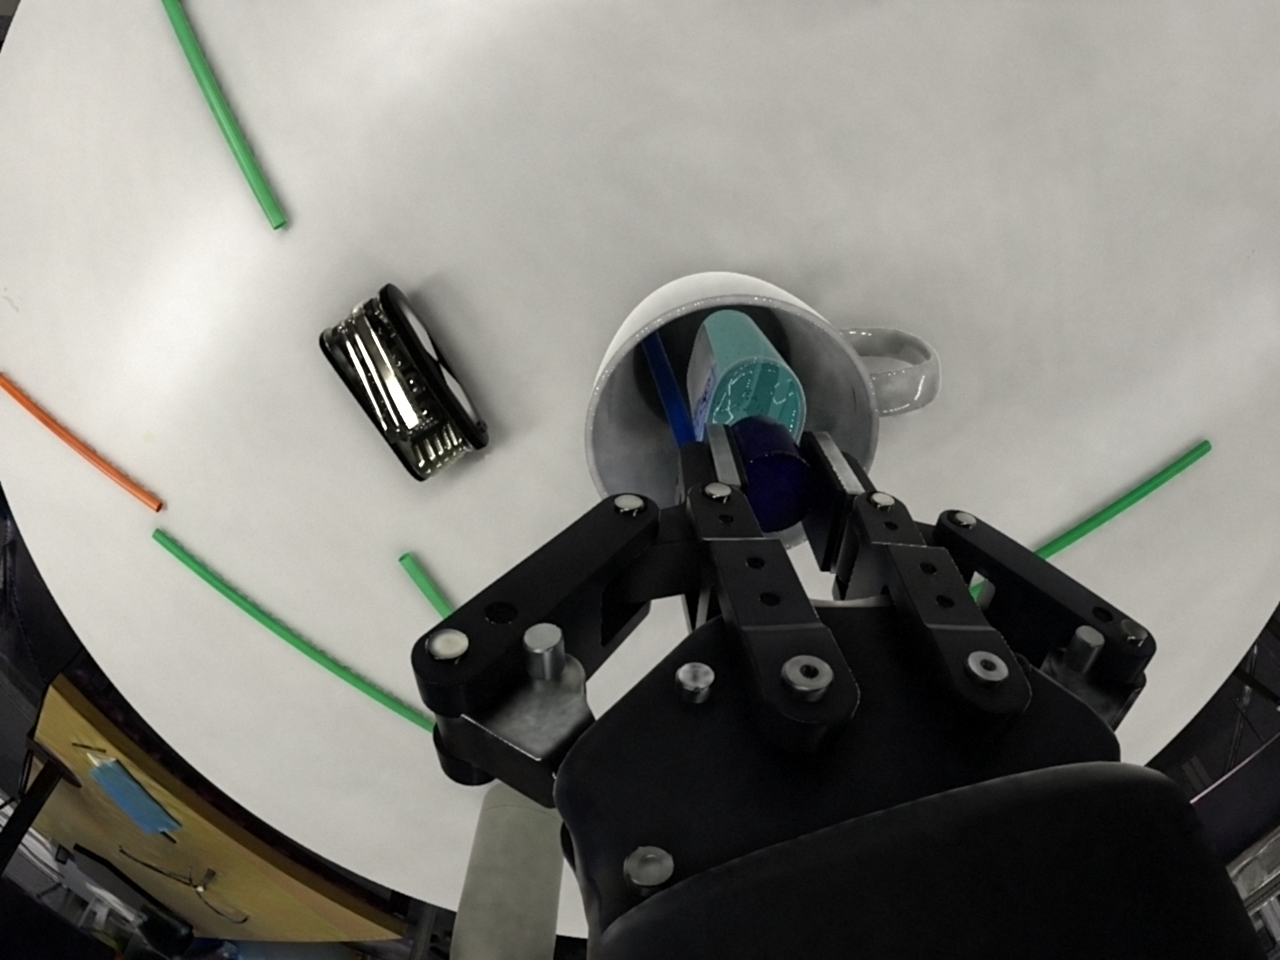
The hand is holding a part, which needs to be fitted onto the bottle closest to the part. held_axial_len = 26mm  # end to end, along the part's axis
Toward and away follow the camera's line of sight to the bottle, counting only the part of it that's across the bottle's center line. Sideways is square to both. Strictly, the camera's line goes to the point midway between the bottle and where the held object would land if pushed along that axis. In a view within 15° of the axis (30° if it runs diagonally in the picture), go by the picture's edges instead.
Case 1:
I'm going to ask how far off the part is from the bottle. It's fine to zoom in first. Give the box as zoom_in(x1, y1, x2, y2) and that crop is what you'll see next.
zoom_in(660, 340, 810, 490)
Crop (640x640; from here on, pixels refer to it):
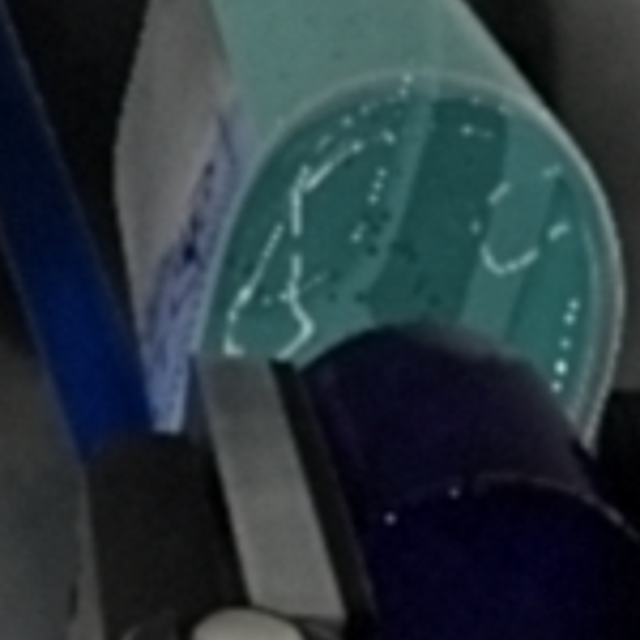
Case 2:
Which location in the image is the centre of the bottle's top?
[409, 446]
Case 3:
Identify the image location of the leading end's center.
[410, 473]
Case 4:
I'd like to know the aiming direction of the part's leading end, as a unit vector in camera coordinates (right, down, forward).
[0.01, -0.46, 0.89]
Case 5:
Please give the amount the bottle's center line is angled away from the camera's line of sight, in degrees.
26°
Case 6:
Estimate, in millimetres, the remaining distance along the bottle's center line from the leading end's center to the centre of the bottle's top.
13 mm
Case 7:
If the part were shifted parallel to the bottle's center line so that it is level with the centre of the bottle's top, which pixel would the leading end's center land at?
[384, 400]
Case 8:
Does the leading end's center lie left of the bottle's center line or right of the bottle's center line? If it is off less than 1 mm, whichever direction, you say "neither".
neither
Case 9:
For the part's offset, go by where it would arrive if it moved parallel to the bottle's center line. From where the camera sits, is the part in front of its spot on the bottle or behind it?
in front
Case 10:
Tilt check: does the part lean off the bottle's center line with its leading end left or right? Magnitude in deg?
left, 1°
